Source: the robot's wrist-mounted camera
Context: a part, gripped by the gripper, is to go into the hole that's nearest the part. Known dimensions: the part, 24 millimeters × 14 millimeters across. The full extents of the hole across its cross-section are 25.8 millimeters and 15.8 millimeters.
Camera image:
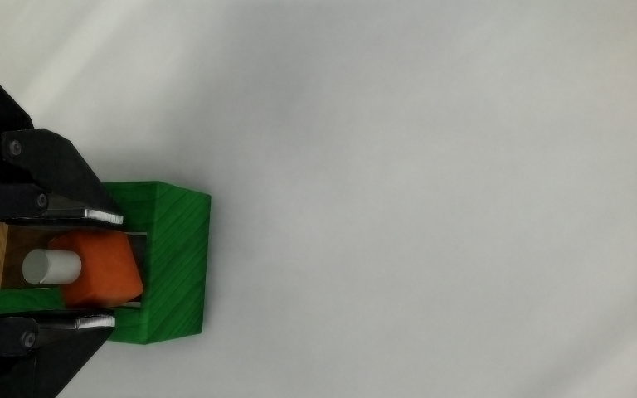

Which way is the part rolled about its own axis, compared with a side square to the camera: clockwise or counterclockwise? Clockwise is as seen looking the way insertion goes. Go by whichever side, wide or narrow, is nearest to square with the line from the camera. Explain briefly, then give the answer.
Across its leading end, its midline runs from (113, 239) to (132, 299)
Square to the camera, that would run from (125, 235) to (119, 301)
So it's rolled about 26° counterclockwise
Final answer: Counterclockwise

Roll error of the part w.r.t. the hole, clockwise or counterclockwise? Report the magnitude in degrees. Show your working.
Across its leading end, its midline runs from (113, 239) to (132, 299)
Matched to the hole, that would run from (125, 235) to (119, 301)
So it's rolled about 27° counterclockwise
Final answer: Counterclockwise, 27 degrees

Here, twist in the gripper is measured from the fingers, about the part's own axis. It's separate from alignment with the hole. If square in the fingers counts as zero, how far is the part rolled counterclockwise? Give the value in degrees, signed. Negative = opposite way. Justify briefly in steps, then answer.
Across its leading end, its midline runs from (113, 239) to (132, 299)
Square in the fingers, that would run from (124, 235) to (119, 301)
So it's rolled about 25° counterclockwise
Final answer: 25

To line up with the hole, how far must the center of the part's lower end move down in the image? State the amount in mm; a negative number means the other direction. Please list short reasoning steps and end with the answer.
Leading end at (122, 268), hole at (123, 268)
Gap along the axis ≈ 0.6 mm
Pushed straight in, it lands at (123, 268)
Its miss has a component of 0.1 px up in the image
Scale that way ≈ 2.87 px/mm
Offset = 0.1 / 2.87 = 0.0 mm
Final answer: 0.0

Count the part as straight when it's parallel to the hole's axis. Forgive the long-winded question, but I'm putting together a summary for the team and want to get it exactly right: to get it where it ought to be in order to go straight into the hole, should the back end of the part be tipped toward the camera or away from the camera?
Away

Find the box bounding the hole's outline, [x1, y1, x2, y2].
[101, 230, 145, 308]

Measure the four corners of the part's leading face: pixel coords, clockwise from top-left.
(99, 246), (127, 231), (147, 291), (117, 306)

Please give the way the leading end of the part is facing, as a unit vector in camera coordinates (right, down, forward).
[0.30, 0.15, 0.94]

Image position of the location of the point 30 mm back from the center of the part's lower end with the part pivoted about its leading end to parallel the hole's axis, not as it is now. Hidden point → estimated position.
(49, 267)
